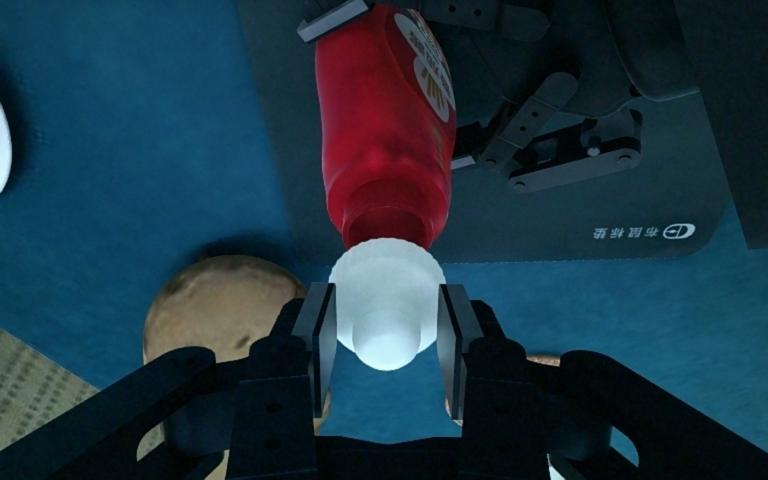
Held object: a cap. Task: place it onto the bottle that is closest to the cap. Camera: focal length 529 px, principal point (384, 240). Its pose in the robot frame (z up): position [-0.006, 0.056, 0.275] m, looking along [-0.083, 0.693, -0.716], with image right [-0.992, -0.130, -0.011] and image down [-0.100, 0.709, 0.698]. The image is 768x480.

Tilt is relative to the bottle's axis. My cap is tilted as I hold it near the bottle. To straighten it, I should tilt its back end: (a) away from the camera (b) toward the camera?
a

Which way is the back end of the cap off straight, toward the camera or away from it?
Toward the camera, by 18°.

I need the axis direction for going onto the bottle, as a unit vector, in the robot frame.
[0.00, 0.00, -1.00]

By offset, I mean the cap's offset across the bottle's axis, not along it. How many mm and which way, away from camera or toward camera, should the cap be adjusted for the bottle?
12 mm toward the camera.

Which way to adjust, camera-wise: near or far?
Near.

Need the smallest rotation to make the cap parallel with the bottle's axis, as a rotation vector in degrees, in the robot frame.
[-18, -2, 0]

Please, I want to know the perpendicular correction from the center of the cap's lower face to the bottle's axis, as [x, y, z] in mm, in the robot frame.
[1.5, -12.2, 0.0]

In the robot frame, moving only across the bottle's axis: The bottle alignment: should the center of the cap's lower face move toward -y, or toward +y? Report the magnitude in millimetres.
-y, 12 mm
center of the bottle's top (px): (387, 237)
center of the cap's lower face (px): (387, 290)
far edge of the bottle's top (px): (387, 268)
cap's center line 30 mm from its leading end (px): (386, 347)
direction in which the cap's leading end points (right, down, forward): [0.01, -0.44, 0.90]
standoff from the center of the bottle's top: 12 mm
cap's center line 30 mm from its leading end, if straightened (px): (386, 370)
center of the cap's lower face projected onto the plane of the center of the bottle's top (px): (387, 263)
